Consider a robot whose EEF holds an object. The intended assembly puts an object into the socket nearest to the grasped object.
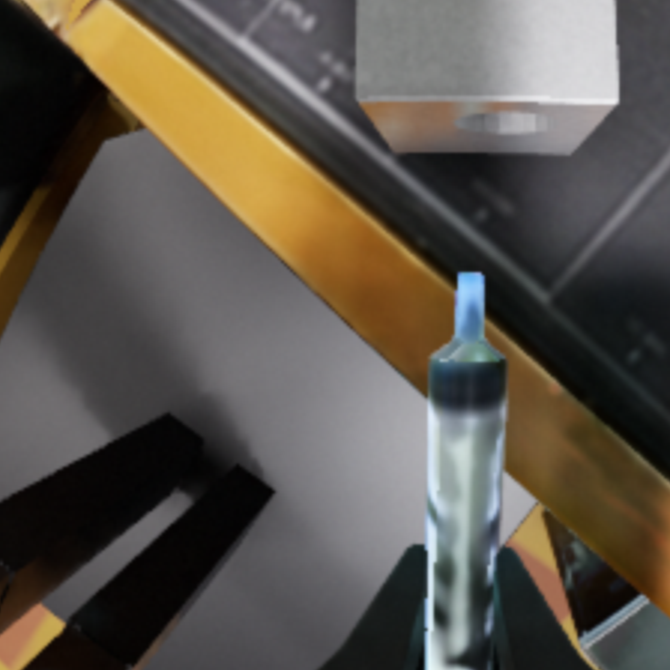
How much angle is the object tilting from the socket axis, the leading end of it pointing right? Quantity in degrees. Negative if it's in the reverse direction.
0.8

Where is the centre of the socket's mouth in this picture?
(507, 123)

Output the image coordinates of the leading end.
(470, 272)

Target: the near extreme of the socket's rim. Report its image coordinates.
(508, 112)

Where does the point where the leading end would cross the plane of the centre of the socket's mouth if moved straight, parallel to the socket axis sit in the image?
(471, 123)
